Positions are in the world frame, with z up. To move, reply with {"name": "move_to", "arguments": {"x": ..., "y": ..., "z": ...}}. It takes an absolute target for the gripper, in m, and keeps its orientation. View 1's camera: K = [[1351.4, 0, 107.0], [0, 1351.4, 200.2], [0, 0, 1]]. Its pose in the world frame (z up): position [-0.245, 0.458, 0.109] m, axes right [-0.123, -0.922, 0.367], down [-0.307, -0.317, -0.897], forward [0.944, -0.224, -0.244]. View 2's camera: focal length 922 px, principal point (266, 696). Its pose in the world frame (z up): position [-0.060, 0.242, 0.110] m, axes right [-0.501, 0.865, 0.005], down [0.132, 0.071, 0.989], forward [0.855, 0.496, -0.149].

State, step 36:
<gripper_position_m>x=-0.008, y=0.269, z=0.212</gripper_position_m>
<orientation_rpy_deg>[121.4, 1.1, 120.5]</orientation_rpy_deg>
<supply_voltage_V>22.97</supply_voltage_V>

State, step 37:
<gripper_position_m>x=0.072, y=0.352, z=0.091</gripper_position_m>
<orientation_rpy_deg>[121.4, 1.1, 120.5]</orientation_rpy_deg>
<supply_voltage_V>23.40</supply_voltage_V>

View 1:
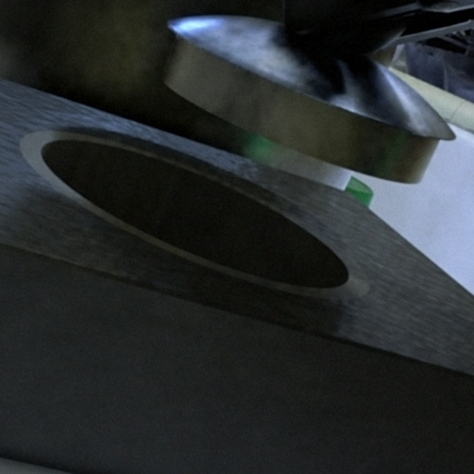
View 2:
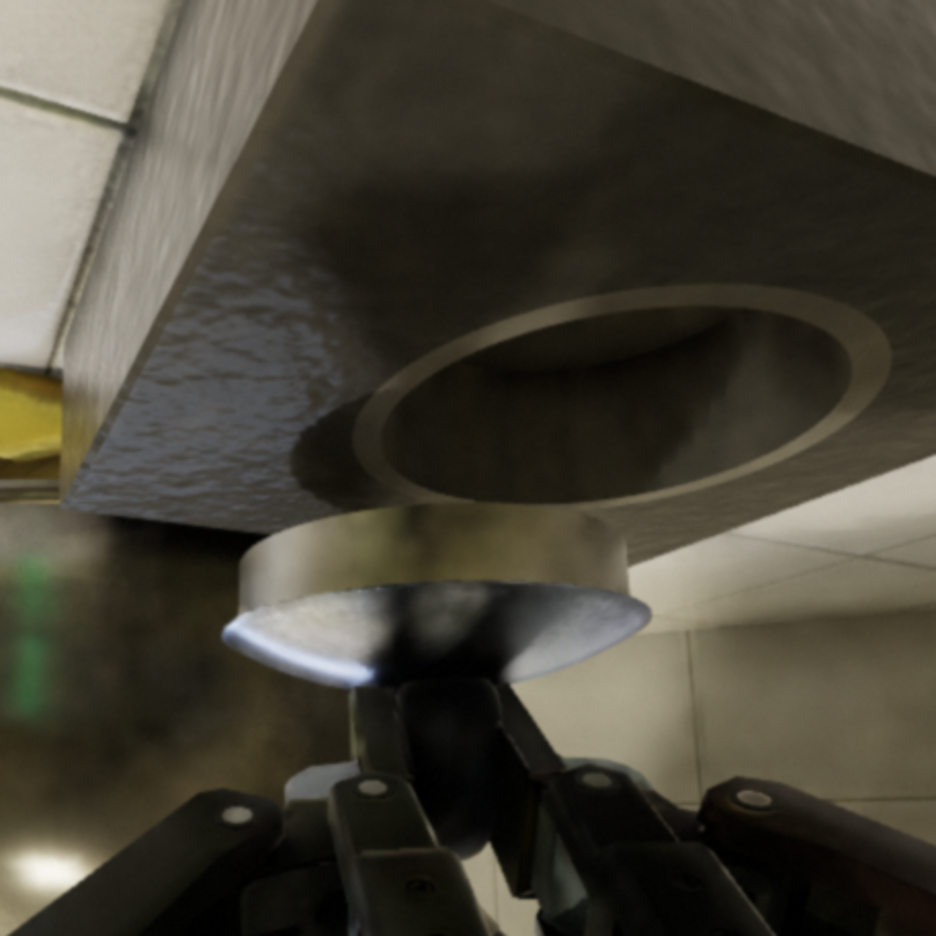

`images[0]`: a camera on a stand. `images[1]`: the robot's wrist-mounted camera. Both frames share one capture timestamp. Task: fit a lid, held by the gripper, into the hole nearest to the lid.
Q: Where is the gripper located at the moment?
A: x=0.072, y=0.352, z=0.091

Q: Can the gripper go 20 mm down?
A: {"name": "move_to", "arguments": {"x": 0.072, "y": 0.352, "z": 0.071}}

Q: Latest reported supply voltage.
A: 23.40 V

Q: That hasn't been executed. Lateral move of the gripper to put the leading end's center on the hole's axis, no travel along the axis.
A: {"name": "move_to", "arguments": {"x": 0.049, "y": 0.373, "z": 0.091}}

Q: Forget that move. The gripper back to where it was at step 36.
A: {"name": "move_to", "arguments": {"x": -0.008, "y": 0.269, "z": 0.212}}
